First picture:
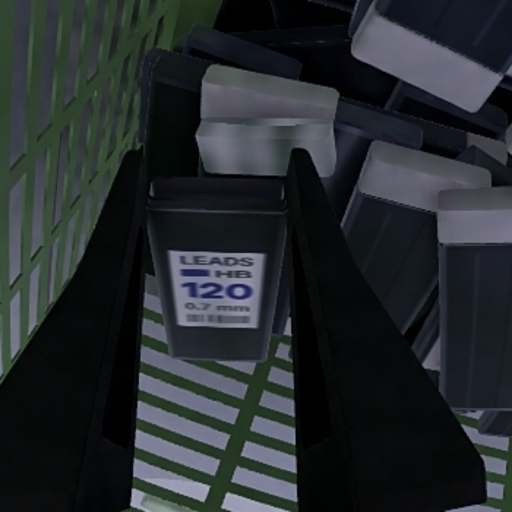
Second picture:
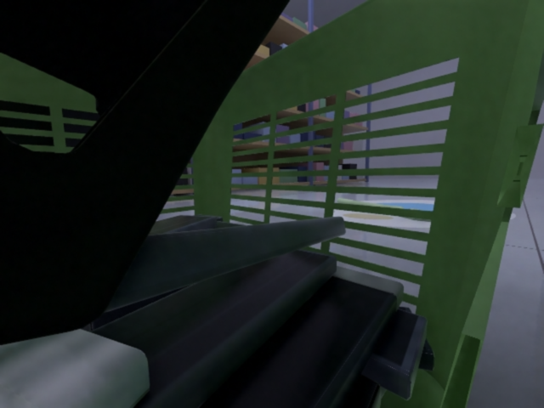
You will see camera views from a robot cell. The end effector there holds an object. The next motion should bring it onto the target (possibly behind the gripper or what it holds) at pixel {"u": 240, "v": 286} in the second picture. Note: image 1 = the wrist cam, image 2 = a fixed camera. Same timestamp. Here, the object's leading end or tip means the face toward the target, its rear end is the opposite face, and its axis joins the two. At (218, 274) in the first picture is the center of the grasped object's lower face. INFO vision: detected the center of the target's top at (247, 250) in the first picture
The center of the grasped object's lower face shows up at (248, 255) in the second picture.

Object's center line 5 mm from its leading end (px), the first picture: (217, 290)
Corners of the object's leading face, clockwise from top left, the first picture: (145, 172), (290, 176), (267, 340), (171, 336)
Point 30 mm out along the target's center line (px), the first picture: (218, 336)
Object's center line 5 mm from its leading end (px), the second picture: (246, 238)
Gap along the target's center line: 12.0 mm
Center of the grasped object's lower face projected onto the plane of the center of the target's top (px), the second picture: (249, 293)
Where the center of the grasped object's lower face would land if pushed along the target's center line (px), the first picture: (230, 242)
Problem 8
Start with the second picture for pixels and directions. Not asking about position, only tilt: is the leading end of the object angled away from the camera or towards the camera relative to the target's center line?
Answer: Towards
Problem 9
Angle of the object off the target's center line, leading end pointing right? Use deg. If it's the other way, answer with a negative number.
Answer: 5
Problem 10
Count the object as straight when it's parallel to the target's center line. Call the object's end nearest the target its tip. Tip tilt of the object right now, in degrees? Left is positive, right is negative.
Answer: -5°
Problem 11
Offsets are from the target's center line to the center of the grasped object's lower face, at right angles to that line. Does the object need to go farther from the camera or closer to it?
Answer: Farther from the camera, by 4.9 mm.
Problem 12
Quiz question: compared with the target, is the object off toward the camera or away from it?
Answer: Toward it
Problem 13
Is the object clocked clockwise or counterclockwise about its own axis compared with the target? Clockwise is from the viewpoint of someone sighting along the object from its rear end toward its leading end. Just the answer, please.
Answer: Counterclockwise
